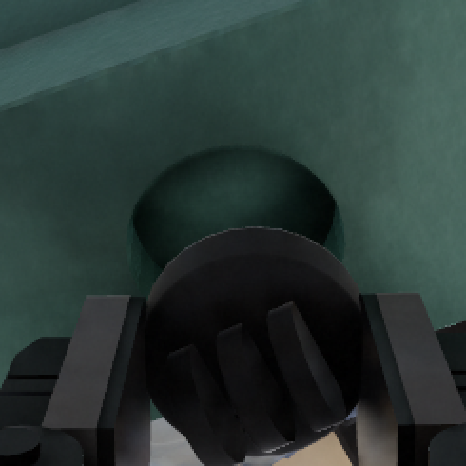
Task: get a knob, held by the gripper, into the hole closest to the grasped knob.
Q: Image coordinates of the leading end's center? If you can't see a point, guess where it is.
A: (254, 324)

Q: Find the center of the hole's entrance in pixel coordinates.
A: (236, 246)

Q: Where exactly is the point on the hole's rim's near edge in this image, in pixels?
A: (228, 145)

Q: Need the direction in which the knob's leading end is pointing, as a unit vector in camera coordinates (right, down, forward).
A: [-0.01, -0.38, 0.92]

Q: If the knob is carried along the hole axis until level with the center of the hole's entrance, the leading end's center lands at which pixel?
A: (251, 282)

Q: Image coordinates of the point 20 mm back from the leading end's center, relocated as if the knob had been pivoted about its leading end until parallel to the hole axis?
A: (262, 419)

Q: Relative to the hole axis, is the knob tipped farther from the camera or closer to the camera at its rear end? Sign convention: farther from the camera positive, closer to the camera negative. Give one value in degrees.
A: 0

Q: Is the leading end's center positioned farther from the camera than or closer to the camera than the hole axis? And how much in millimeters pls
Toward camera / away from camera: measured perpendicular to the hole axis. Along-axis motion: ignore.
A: Farther, 5.3 mm

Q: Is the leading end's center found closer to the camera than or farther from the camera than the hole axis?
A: Farther

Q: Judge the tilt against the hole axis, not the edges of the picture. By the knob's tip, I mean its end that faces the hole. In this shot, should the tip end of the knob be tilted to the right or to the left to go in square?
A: It should be tilted to the left.

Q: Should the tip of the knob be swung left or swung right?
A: It should be swung left.

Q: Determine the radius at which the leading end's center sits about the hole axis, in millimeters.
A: 5.5 mm
